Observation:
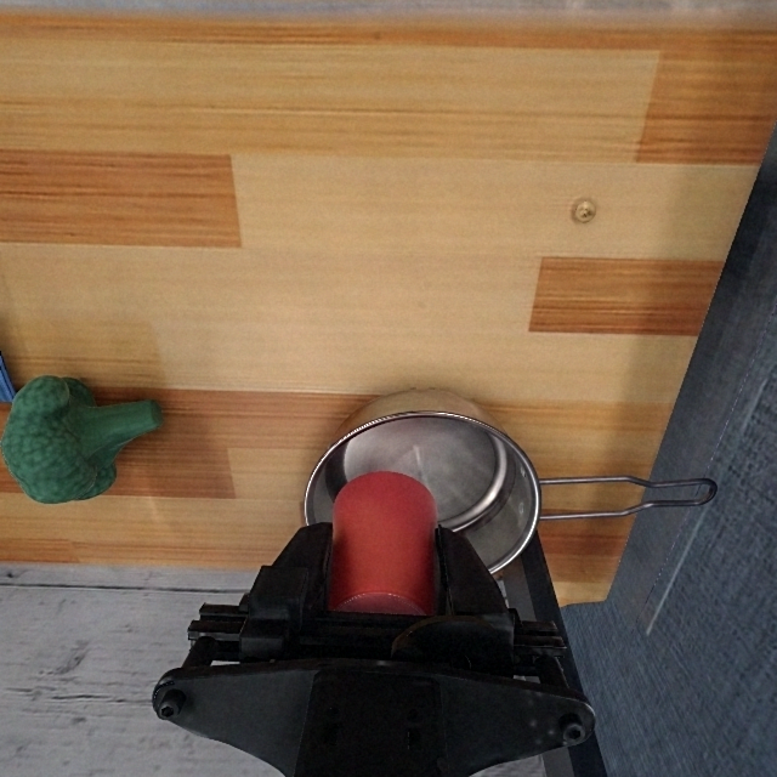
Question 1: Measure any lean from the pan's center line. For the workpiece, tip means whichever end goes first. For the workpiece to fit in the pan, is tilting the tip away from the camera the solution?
No
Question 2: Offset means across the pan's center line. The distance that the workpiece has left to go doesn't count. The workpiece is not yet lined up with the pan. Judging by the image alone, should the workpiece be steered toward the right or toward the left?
Toward the right
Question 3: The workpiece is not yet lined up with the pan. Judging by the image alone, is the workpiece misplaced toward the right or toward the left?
Toward the left
